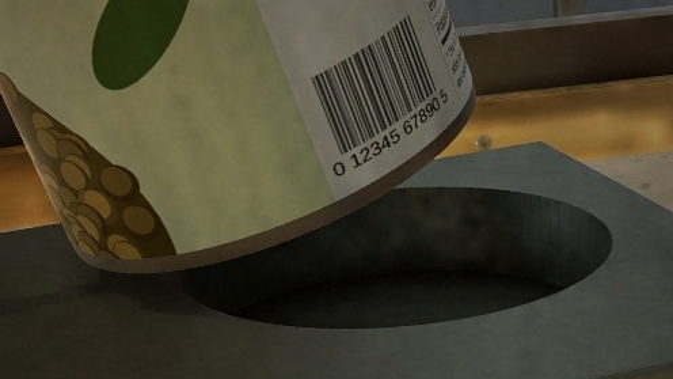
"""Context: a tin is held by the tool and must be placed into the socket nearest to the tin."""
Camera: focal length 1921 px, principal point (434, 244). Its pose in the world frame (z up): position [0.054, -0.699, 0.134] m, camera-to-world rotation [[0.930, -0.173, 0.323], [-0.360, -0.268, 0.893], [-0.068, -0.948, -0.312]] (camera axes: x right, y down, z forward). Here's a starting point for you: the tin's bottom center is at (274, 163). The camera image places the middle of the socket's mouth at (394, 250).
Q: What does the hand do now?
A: Swing the tin's upper end 15.7° right and 4.9° to the far side, pivoting on its bottom. Move the tin 19.4 mm right and 7.3 mm to the near side. Then guide it straight in.
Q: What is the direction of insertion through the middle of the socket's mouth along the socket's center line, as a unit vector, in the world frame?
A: [0.00, 0.00, -1.00]
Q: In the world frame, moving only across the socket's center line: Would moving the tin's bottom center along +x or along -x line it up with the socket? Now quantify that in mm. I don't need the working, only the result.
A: +x, 16.5 mm
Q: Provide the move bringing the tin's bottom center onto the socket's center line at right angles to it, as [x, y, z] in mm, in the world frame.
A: [16.5, -12.6, 0.0]
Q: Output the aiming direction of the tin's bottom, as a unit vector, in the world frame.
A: [0.28, 0.00, -0.96]
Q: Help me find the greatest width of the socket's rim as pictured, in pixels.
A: 437 px
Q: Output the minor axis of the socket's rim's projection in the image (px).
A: 138 px
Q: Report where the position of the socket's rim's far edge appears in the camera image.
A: (383, 189)
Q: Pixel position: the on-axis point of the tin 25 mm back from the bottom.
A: (221, 33)
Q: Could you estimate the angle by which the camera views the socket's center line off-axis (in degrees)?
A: 71.7°
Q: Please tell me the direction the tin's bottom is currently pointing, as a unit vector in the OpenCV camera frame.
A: [0.33, 0.86, 0.39]
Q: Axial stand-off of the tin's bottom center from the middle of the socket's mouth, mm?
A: 15.3 mm
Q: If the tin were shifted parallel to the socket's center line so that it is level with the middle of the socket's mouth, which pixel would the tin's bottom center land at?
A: (282, 247)
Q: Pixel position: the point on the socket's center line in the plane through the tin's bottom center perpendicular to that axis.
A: (387, 165)
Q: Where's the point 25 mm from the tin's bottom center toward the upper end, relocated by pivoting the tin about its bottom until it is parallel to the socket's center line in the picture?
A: (260, 22)
